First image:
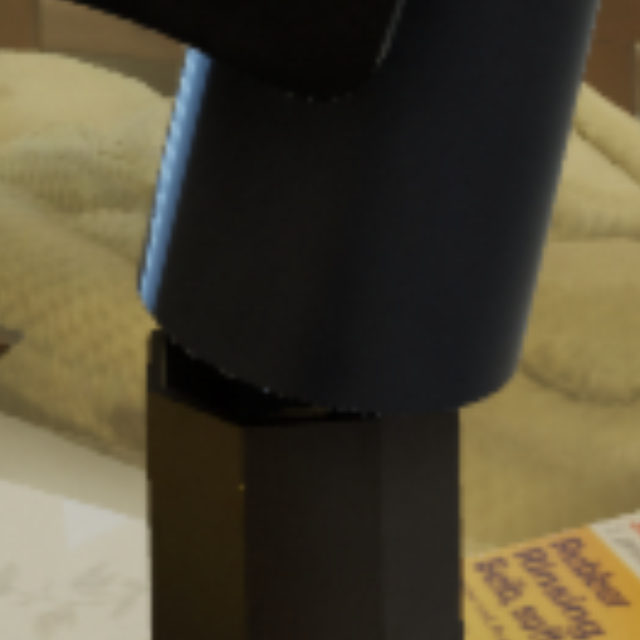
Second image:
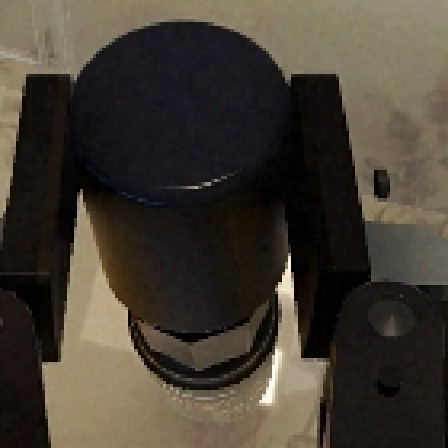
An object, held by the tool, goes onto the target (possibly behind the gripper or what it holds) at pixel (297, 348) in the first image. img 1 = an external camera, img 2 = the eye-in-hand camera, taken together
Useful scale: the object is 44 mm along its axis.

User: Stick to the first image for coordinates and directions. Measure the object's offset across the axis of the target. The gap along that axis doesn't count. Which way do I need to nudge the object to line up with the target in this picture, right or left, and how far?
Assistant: Left, 2.8 mm

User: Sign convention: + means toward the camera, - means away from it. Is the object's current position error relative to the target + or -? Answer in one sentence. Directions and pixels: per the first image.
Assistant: The error is +.

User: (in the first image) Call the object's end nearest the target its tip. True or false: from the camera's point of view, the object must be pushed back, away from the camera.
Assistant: True

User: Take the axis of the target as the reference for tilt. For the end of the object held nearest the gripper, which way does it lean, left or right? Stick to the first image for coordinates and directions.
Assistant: right

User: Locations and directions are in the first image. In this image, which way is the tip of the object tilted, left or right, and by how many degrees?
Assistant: Left, 13 degrees

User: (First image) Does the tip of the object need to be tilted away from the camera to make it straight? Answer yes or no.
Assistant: no
